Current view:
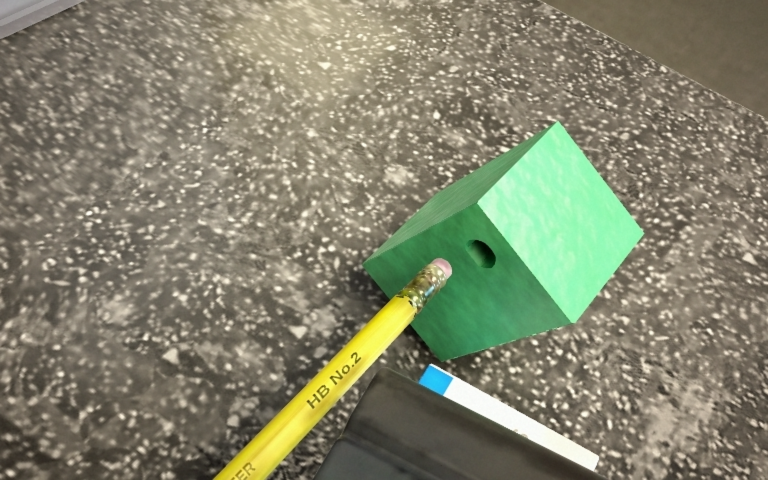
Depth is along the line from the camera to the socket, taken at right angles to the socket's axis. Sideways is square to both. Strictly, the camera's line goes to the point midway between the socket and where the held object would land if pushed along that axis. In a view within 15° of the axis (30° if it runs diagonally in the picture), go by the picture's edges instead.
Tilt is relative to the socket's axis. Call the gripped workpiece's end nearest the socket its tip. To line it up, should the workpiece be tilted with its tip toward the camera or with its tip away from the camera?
Tilt it 10° with its tip toward the camera.
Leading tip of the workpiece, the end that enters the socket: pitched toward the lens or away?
Away
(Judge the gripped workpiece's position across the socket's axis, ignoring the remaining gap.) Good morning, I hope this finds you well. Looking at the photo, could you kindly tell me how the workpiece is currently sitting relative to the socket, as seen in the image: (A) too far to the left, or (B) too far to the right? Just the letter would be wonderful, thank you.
A
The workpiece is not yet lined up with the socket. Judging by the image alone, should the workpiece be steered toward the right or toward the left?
Toward the right
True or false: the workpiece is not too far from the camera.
False
